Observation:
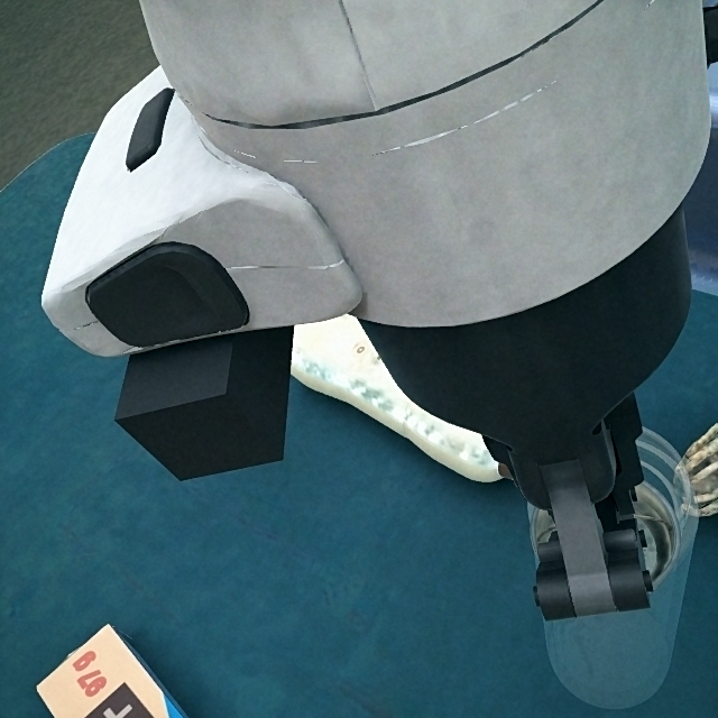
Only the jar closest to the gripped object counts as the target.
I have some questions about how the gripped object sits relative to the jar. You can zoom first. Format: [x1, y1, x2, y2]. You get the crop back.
[298, 298, 718, 718]
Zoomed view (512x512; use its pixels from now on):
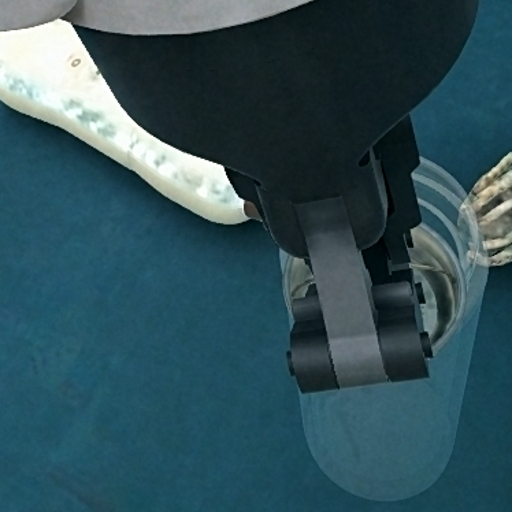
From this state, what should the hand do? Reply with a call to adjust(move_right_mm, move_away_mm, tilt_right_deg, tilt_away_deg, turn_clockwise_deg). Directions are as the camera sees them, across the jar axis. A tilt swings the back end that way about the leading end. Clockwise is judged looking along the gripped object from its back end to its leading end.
adjust(2.6, 31.0, -1, 0, 0)
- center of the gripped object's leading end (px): (371, 305)
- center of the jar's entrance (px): (381, 222)
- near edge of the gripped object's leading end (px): (370, 373)
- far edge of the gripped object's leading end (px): (373, 243)
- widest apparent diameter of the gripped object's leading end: 149 px
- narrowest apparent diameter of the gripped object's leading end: 129 px
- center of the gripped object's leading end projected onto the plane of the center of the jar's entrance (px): (371, 310)
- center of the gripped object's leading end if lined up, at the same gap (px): (382, 217)
